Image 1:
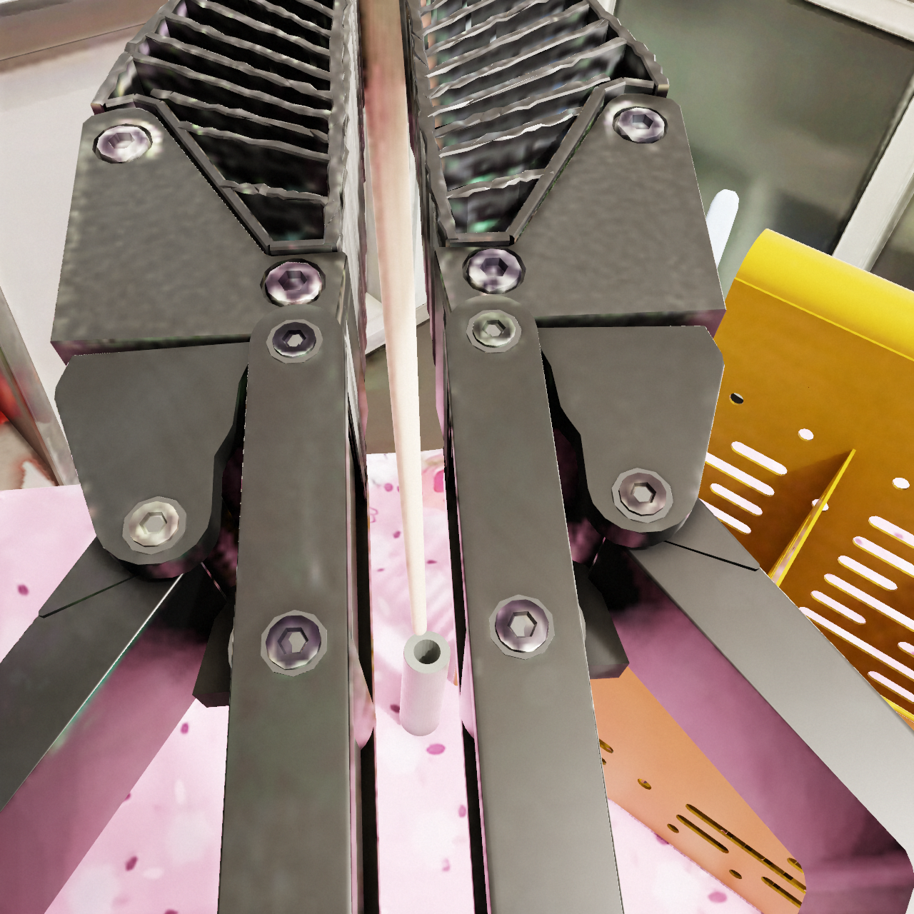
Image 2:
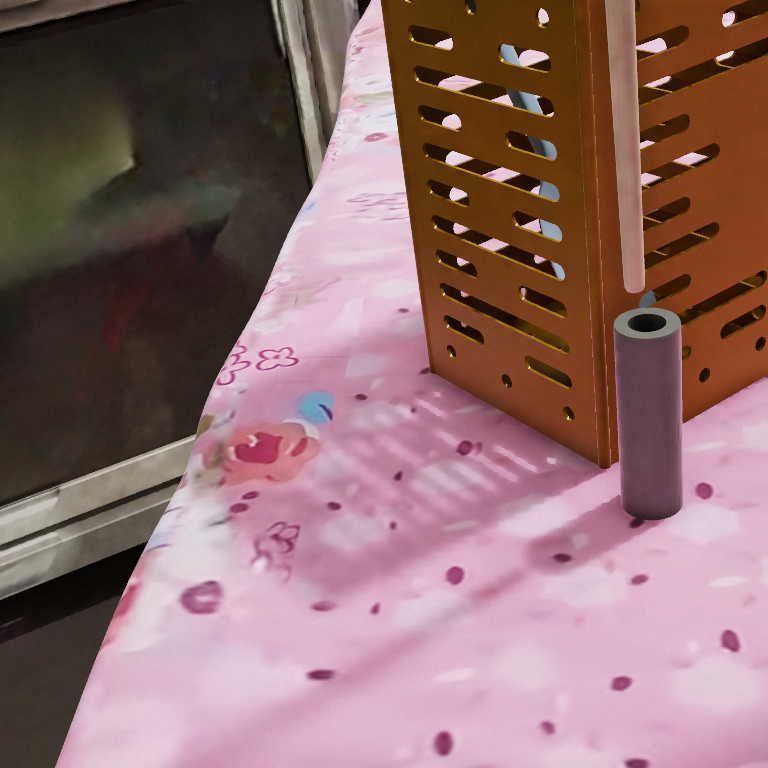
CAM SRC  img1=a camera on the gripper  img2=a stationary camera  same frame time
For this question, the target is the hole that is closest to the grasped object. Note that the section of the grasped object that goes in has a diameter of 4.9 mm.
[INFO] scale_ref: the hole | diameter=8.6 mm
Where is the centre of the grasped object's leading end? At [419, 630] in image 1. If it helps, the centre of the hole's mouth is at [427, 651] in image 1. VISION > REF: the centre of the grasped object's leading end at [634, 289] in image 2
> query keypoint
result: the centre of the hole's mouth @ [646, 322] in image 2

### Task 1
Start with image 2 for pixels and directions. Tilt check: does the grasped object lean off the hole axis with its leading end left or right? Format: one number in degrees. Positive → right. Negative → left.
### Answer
1
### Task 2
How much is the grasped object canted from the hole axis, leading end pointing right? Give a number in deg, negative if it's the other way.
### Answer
1
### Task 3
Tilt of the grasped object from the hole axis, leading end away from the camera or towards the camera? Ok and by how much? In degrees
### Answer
Away, 4°
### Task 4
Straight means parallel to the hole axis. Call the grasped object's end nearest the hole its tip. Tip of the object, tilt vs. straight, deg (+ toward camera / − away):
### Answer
-4°
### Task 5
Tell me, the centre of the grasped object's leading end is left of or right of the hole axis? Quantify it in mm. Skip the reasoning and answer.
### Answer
Left, 2.4 mm
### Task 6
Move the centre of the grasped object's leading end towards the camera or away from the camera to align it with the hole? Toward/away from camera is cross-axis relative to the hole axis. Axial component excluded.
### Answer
Away
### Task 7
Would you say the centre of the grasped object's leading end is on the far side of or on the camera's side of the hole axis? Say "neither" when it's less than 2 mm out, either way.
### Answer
Camera's side
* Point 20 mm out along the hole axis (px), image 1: [430, 620]
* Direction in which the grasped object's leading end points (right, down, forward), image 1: [0.00, 0.65, 0.76]
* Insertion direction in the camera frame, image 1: [-0.08, 0.65, 0.76]
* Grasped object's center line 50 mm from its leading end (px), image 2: [623, 74]
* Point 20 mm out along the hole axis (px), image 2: [644, 242]
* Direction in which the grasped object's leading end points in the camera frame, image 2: [0.16, 0.81, 0.56]
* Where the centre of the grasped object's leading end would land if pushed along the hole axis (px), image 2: [636, 328]
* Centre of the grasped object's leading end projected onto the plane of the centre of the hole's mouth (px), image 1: [418, 645]
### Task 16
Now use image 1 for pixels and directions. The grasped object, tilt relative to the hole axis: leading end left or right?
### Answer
Right
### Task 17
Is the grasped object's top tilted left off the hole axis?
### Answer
Yes
